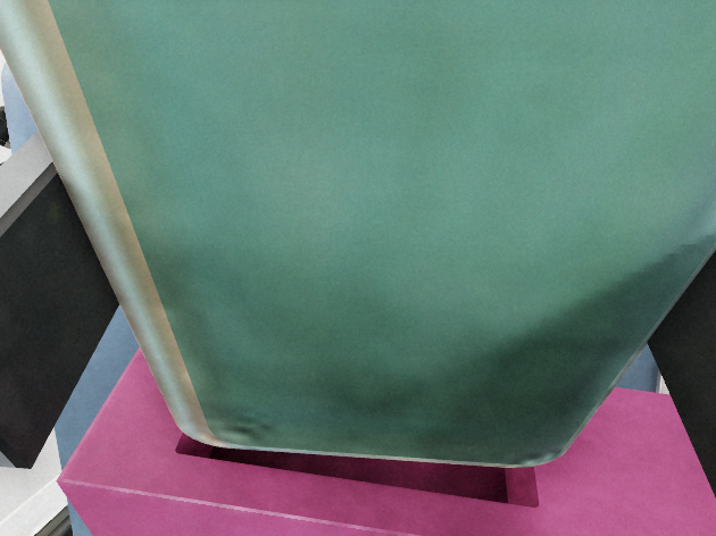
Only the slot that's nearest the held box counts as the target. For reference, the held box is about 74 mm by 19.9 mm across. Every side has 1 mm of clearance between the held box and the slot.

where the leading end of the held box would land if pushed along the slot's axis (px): (367, 432)
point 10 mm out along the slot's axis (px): (360, 406)
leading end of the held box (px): (369, 414)

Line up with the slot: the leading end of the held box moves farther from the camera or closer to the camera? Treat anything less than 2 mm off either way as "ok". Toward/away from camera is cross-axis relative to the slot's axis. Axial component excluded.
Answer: ok
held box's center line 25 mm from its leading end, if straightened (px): (377, 333)

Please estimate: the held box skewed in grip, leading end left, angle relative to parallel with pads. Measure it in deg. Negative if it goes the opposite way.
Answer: -0.1

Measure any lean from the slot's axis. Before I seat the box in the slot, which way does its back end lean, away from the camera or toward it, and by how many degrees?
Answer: Toward the camera, by 6.2 degrees.

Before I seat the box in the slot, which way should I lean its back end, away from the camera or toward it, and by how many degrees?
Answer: Away from the camera, by 6.2 degrees.

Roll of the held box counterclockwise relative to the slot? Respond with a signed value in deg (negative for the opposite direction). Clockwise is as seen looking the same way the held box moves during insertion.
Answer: 4.6

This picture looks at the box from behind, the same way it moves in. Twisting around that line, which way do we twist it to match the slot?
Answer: Clockwise.
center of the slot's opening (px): (358, 433)
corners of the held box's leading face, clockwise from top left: (228, 364), (515, 384), (531, 471), (205, 448)
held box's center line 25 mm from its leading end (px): (376, 345)
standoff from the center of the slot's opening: 7 mm
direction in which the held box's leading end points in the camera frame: [-0.03, 0.69, 0.72]
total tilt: 6.2 degrees
